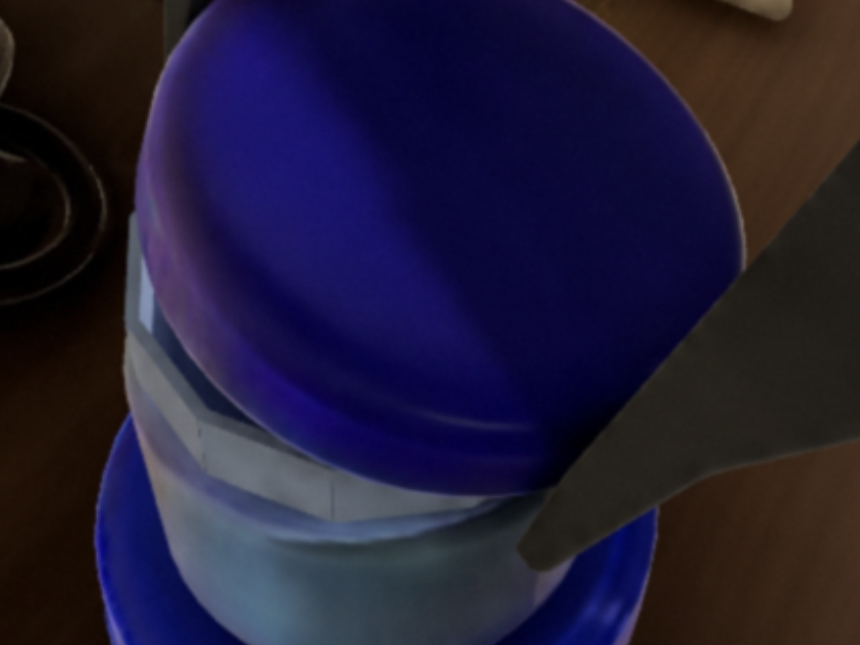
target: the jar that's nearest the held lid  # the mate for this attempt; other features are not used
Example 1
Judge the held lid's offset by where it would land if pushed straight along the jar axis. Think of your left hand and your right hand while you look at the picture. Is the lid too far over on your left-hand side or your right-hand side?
It's too far over on the right-hand side.
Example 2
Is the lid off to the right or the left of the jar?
It's off to the right.
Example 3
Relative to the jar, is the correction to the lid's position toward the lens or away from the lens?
Away from the lens
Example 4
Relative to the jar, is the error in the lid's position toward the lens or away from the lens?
Toward the lens
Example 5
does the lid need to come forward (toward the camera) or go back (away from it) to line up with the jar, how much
back, 5.1 mm
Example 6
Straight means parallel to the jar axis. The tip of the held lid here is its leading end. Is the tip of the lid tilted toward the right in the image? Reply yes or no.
no
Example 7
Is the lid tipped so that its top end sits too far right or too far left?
right
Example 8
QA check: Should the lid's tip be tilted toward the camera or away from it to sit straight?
The tip should be tilted 3.7° toward the camera.
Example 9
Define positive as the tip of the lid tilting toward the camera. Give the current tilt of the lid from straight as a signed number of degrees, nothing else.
-3.7
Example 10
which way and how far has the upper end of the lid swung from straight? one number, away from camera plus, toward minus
-3.7°
